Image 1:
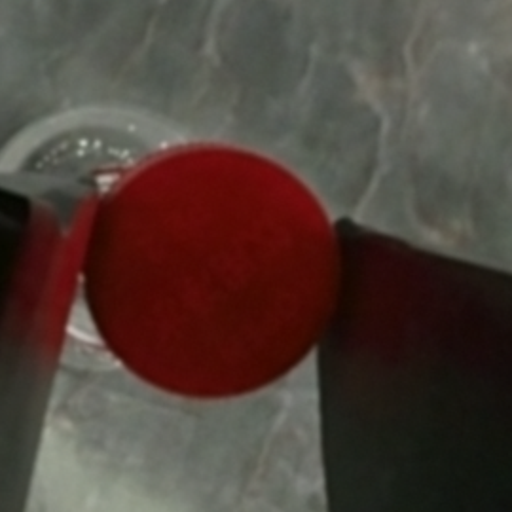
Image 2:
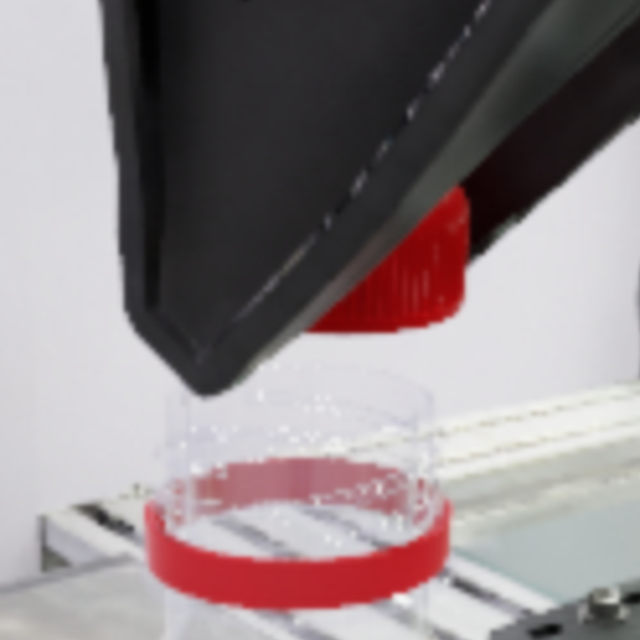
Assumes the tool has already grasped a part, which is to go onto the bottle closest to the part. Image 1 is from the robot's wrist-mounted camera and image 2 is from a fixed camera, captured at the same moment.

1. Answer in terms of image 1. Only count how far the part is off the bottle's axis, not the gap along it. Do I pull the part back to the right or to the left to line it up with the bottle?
left
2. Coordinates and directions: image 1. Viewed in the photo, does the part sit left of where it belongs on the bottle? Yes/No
No
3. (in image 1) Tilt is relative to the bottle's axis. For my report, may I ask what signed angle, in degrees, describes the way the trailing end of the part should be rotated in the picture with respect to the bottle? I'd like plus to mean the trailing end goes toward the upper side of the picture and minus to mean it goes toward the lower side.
+3°
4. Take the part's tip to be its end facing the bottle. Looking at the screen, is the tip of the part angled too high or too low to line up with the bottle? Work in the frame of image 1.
Too high
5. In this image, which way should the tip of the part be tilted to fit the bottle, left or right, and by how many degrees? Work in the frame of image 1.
Left, 2 degrees
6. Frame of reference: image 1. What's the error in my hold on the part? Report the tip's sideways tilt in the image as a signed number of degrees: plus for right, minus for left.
2°
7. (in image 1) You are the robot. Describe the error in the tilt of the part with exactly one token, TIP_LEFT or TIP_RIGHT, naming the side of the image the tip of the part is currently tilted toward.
TIP_RIGHT
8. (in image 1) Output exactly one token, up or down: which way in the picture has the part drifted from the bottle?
up
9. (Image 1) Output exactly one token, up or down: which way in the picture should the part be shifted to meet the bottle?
down
